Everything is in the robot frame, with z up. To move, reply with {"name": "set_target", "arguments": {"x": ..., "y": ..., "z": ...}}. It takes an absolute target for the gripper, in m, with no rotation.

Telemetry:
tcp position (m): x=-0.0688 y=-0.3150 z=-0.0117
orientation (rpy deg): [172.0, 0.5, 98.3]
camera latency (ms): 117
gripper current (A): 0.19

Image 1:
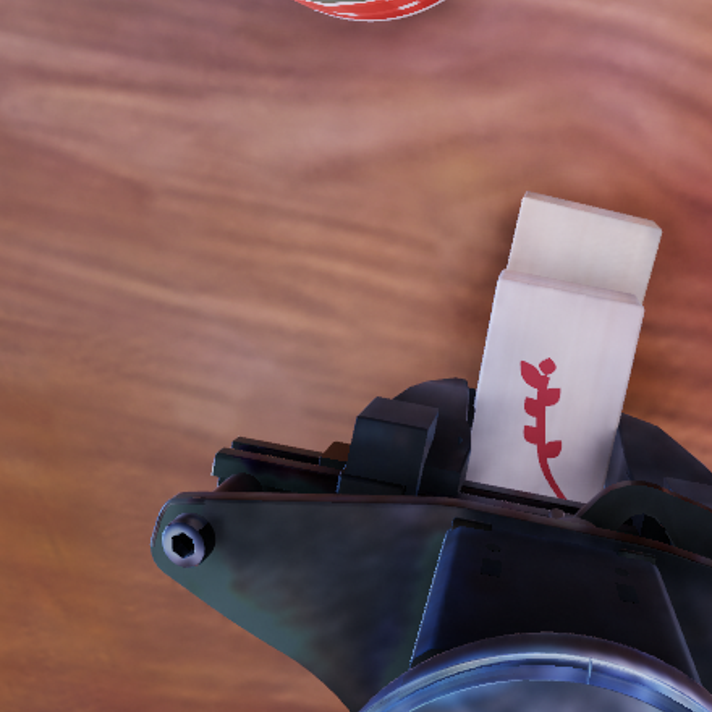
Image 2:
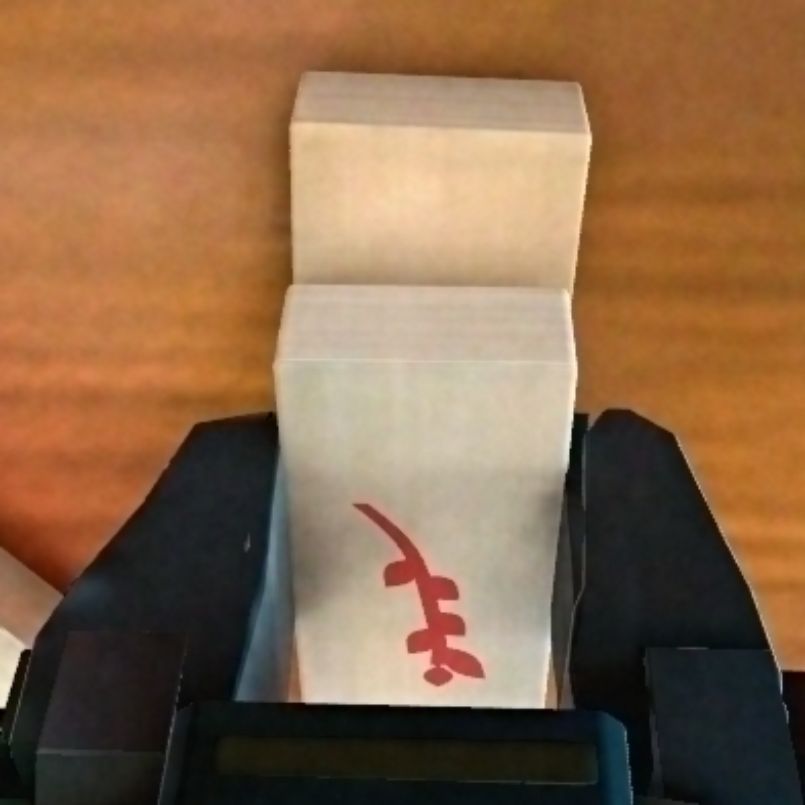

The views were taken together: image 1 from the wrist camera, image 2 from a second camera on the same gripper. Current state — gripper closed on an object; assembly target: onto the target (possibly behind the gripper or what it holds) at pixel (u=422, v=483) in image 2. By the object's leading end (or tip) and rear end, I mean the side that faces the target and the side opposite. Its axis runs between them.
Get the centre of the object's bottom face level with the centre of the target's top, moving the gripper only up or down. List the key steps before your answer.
Now at x=-0.0688 y=-0.3150 z=-0.0117
Move by x=0.0000 y=0.0000 z=-0.0040
x: -0.0688 + 0.0000 = -0.0688
y: -0.3150 + 0.0000 = -0.3150
z: -0.0117 - 0.0040 = -0.0157
Answer: {"name": "set_target", "arguments": {"x": -0.0688, "y": -0.3150, "z": -0.0157}}
